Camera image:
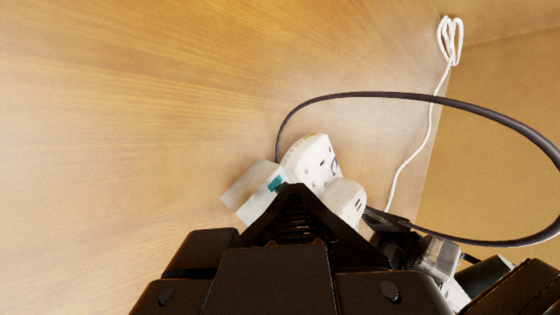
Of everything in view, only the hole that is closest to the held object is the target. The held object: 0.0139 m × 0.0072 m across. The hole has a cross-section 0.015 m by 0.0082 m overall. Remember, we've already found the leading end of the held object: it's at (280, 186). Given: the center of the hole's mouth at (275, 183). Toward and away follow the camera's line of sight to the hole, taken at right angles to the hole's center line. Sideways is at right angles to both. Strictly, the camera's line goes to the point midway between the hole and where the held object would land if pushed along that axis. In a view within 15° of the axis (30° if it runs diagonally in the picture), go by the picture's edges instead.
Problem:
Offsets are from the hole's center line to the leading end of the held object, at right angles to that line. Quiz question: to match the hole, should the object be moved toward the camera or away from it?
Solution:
Toward it
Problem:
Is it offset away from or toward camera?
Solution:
Away
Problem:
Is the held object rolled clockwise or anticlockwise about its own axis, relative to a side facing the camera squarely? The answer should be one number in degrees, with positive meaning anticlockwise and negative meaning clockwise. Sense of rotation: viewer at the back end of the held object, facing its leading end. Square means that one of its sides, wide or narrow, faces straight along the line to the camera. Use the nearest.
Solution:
-32
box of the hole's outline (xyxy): [267, 174, 283, 192]
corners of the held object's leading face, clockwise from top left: (273, 188), (285, 181), (286, 185), (275, 192)
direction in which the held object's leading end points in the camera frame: [-0.58, -0.27, 0.77]
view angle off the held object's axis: 44 degrees
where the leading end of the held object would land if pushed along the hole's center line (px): (276, 184)
